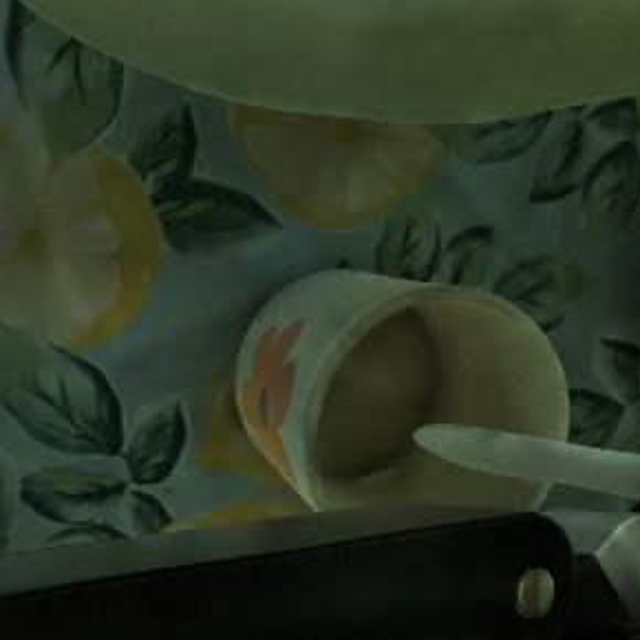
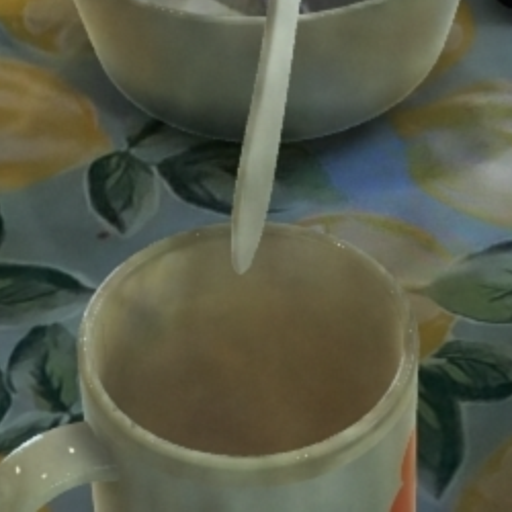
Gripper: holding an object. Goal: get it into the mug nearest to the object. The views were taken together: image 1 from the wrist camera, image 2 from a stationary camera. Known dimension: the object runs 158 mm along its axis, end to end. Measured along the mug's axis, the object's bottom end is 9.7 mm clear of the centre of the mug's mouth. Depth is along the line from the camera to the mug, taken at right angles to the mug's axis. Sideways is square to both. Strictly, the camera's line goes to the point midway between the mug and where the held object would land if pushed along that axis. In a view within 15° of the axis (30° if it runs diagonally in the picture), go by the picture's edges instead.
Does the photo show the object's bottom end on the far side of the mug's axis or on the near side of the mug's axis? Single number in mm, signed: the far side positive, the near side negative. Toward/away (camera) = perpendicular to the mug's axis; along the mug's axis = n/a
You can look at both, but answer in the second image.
12.9
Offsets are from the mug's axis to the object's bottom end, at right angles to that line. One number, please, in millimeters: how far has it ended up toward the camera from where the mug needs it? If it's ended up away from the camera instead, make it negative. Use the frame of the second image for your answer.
-12.9 mm
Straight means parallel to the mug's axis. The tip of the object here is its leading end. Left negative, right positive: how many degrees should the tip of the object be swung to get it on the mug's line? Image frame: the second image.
9°
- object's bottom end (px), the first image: (416, 437)
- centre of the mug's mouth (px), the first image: (444, 434)
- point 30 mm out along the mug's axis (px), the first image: (494, 459)
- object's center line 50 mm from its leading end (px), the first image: (517, 454)
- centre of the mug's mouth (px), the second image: (248, 338)
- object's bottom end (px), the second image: (240, 272)
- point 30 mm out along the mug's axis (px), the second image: (244, 247)
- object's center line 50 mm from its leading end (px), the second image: (266, 119)
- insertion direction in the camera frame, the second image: [0.01, 0.81, 0.59]
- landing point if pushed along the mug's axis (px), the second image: (242, 301)
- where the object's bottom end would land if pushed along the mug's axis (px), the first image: (403, 430)
